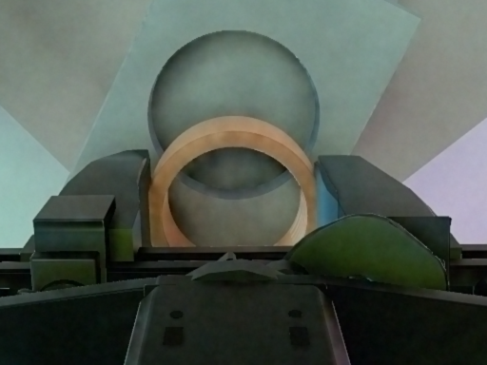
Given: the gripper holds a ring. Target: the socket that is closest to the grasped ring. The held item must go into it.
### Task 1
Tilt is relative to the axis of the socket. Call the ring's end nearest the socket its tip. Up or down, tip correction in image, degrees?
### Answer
Down 2.8°
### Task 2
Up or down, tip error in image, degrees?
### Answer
Up 2.8°
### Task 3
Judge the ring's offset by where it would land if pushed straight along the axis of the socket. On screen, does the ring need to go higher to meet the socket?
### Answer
Yes
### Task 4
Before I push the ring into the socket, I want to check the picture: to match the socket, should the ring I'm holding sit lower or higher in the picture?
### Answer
higher
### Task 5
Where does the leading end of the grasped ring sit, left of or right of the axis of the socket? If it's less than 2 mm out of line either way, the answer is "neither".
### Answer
neither
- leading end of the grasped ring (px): (233, 195)
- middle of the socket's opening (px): (233, 116)
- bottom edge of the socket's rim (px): (232, 199)
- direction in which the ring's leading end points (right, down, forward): [0.04, -0.19, 0.98]
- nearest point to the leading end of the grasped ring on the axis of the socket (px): (233, 117)
